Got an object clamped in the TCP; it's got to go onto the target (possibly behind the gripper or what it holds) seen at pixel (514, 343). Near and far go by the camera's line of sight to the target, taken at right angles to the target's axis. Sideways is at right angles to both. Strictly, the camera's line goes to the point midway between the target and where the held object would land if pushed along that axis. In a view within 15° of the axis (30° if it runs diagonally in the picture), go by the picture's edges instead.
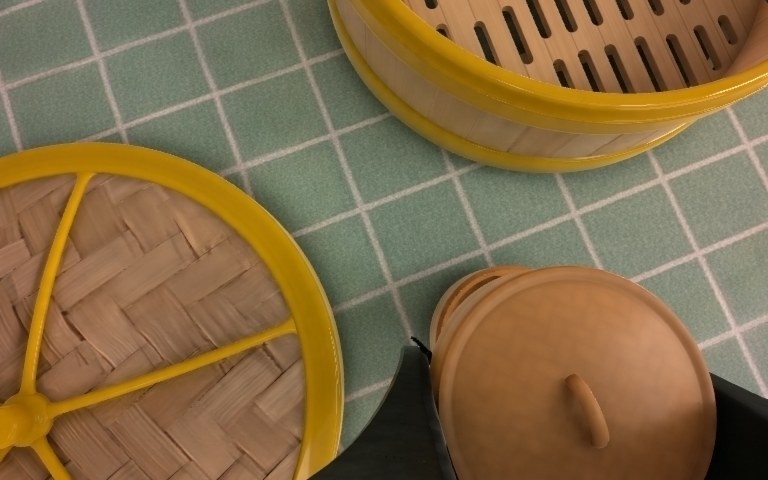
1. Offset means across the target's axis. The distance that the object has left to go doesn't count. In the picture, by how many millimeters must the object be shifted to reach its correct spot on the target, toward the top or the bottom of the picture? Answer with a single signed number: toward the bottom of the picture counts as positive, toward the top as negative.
-8.7 mm

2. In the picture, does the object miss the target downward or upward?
It misses downward in the picture.

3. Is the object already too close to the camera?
Yes
